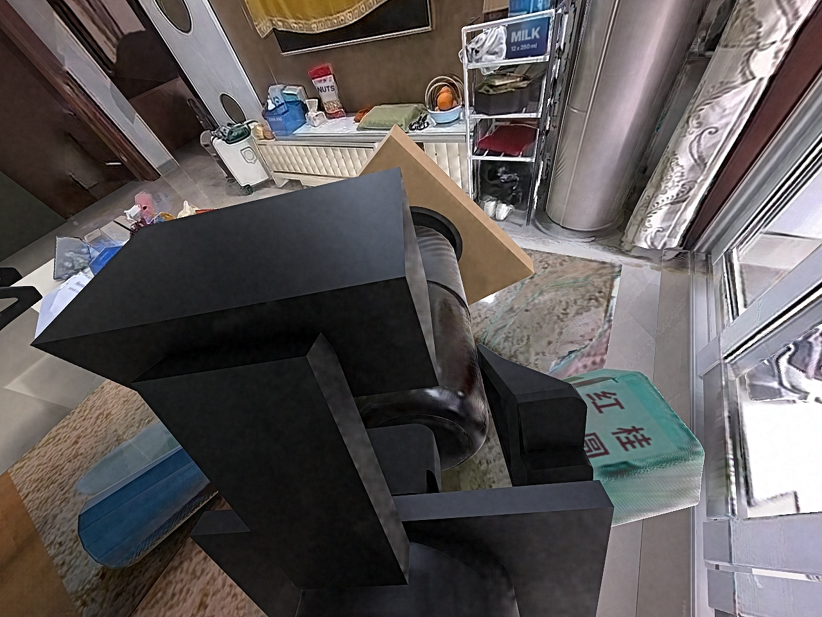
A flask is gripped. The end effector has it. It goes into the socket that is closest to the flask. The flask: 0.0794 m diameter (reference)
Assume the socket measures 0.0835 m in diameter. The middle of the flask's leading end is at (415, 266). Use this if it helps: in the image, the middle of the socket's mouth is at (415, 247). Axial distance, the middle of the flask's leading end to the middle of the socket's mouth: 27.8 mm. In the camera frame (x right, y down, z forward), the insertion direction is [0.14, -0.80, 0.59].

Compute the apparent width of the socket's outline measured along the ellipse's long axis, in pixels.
82
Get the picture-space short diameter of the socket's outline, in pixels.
62
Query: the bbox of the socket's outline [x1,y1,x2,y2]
[375, 212, 456, 275]
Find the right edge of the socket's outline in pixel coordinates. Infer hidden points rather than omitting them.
(455, 255)
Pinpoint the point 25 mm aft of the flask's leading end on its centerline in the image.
(415, 278)
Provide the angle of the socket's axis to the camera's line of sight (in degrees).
42
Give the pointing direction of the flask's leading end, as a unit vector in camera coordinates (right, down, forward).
[0.01, -0.58, 0.82]
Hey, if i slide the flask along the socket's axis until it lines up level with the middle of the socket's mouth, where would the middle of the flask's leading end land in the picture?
(418, 246)
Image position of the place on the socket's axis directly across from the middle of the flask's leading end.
(411, 266)
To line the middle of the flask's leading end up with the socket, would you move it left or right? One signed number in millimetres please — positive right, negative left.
-3.1
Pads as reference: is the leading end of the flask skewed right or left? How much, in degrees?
0 degrees
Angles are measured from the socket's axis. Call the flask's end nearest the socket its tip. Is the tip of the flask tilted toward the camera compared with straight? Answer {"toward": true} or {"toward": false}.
{"toward": false}
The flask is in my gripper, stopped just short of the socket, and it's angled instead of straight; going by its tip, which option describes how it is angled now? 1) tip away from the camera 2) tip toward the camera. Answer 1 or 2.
1
